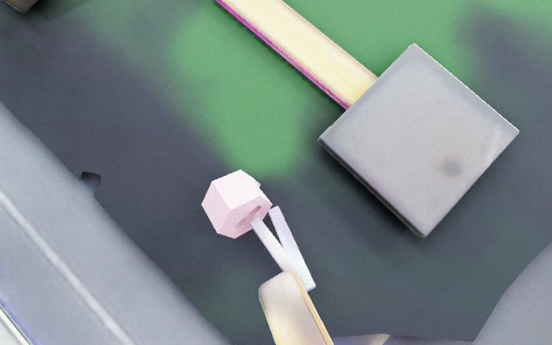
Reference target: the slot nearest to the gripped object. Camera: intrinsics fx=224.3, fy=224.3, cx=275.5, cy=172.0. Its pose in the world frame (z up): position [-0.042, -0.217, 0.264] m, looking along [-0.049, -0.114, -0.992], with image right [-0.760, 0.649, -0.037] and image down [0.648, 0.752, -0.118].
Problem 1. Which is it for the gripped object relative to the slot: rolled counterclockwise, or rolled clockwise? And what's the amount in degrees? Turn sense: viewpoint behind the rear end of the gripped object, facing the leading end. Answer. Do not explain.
Clockwise, 11 degrees
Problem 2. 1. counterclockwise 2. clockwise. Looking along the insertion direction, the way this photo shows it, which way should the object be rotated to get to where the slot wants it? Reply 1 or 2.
1
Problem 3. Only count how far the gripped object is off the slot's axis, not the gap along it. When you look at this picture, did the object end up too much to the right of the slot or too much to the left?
right
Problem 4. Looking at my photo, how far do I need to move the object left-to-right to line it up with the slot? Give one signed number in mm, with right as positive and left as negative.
-8 mm
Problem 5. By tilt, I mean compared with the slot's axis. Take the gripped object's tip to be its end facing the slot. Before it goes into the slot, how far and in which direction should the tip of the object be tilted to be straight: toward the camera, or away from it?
9° toward the camera
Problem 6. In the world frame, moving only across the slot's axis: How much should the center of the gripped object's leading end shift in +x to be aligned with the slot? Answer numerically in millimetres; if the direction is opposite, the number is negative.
8
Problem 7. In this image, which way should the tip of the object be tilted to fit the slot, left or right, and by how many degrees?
Left, 9 degrees
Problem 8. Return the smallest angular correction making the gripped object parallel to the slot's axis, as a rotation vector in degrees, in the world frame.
[-10, -3, 7]
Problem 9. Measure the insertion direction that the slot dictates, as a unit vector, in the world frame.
[0.00, -0.90, -0.44]
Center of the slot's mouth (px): (246, 218)
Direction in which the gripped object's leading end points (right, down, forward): [-0.40, -0.61, 0.68]
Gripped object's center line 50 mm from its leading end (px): (313, 314)
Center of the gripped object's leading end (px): (263, 213)
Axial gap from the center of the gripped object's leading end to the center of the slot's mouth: 3 mm
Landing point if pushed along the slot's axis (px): (260, 209)
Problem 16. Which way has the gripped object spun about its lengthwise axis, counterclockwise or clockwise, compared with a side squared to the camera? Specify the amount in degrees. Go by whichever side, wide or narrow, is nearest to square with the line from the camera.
Counterclockwise, 3 degrees
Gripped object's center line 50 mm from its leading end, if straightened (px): (331, 304)
